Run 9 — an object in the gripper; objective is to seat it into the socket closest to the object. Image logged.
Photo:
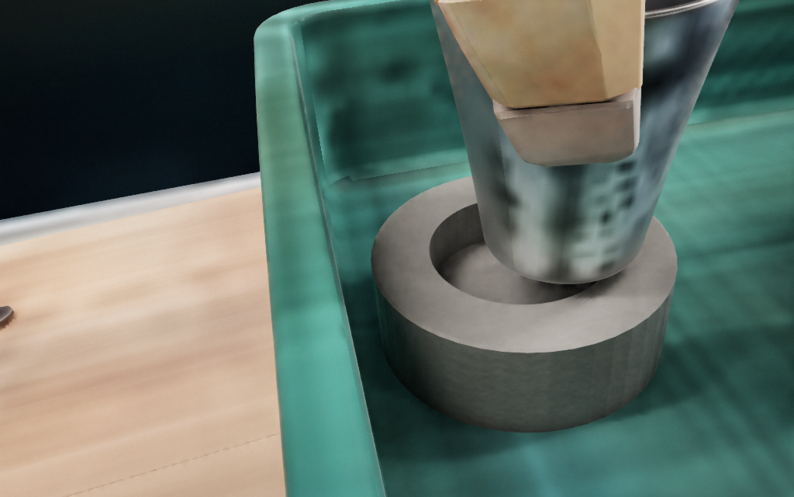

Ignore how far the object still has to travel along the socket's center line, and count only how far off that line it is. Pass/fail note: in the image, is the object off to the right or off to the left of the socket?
Off to the right

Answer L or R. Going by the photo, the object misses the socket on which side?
R

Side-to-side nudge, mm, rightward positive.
-12.2 mm

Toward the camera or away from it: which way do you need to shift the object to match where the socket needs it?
Away

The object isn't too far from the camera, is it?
No, it isn't.
